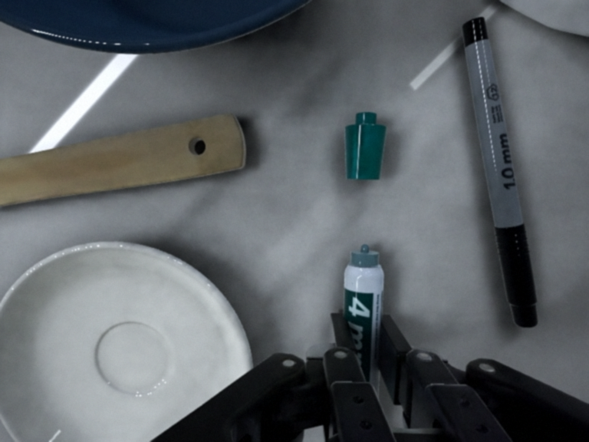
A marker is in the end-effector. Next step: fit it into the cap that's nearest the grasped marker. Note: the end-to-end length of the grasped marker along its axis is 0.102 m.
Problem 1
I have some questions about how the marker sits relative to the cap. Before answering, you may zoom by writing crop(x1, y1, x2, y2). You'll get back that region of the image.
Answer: crop(240, 160, 460, 380)
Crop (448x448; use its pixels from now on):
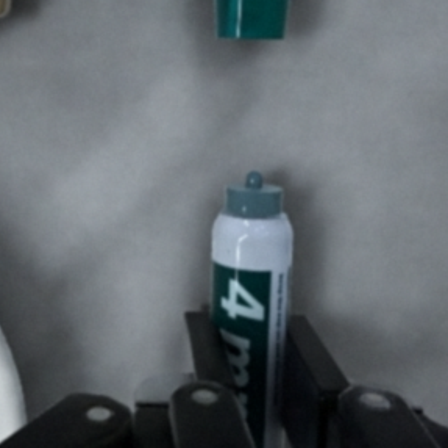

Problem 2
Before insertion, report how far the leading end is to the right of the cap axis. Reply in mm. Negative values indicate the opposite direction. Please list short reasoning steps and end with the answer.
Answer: Leading end at [254, 170], cap at [250, 38]
Gap along the axis ≈ 28.9 mm
Pushed straight in, it lands at [261, 39]
Its miss has a component of 11.5 px to the right
Scale that way ≈ 4.72 px/mm
Offset = 11.5 / 4.72 = 2.4 mm
Final answer: +2.4

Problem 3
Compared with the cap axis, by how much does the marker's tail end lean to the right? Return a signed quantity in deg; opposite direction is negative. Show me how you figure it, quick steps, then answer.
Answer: Leading end at [254, 170]
50 mm back along its center line: [245, 390]
If it were straight, that would be at [243, 385]
The difference has a component of 2.5 px to the right
At about 4.48 px/mm, that's 2.5 / 4.48 = 0.6 mm
Its tail end leans asin(0.6 / 50) = 1° that way, so its leading end points to the left
Final answer: +1
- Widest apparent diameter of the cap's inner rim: 62 px
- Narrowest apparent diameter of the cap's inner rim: 1 px
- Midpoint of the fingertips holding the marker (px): [242, 352]
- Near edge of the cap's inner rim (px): [249, 38]
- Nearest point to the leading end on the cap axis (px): [243, 170]
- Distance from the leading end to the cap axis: 2.4 mm
